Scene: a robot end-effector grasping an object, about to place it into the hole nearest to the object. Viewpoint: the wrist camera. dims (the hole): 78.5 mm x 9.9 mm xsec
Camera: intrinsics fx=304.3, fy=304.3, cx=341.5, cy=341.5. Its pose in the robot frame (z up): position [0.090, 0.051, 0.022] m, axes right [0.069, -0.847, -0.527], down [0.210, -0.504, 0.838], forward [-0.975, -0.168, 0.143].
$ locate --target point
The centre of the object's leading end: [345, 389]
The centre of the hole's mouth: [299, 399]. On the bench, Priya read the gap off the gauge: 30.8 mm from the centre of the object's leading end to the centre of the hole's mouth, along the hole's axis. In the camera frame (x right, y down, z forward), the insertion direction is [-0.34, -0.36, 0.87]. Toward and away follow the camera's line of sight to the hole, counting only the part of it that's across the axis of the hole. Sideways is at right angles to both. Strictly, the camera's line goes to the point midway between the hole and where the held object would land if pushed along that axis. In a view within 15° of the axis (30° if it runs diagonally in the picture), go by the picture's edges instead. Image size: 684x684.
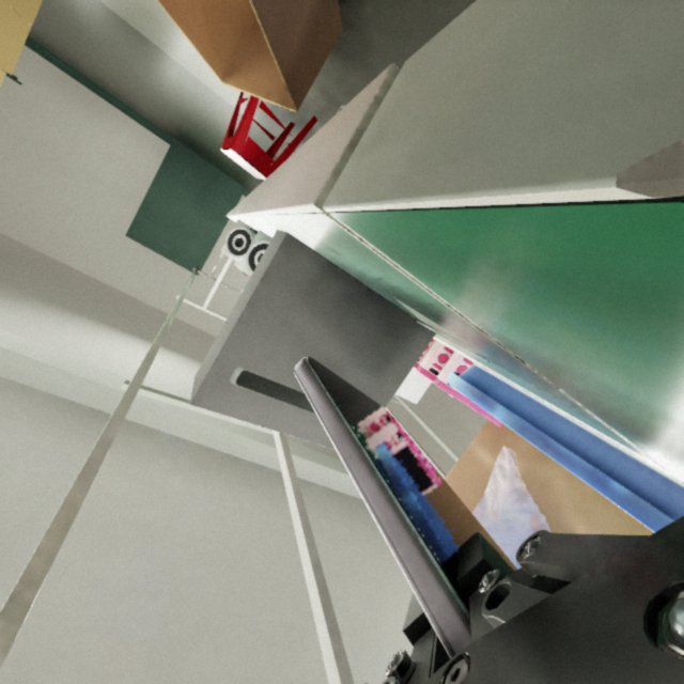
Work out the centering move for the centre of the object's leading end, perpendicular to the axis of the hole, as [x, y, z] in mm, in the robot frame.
[1.1, 3.3, 27.6]

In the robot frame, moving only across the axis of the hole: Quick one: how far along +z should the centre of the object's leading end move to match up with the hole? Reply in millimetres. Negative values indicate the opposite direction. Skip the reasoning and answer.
27.6

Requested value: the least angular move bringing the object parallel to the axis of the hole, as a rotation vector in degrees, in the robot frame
[2, 5, 11]

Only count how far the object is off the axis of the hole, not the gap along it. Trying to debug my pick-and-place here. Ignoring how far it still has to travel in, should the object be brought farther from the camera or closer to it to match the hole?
Farther

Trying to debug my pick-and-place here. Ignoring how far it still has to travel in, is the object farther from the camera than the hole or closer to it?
Closer

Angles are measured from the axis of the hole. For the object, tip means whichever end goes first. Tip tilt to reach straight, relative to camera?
12° away from the camera.

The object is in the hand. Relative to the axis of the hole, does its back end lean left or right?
Right

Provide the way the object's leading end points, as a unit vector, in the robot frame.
[-0.87, 0.49, -0.08]

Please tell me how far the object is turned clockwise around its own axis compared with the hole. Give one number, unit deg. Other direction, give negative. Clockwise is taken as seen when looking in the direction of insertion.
11

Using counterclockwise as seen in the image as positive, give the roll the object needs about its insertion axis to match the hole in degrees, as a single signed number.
11

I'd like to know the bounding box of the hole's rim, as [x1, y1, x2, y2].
[234, 369, 352, 424]

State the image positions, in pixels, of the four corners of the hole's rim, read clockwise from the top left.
[242, 369], [352, 412], [344, 424], [234, 383]

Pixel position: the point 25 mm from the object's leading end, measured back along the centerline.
[369, 423]

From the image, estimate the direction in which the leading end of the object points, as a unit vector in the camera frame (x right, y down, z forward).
[-0.43, -0.50, 0.75]

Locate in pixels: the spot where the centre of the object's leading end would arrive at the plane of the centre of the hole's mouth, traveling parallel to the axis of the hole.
[327, 364]

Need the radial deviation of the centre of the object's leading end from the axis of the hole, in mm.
27.8
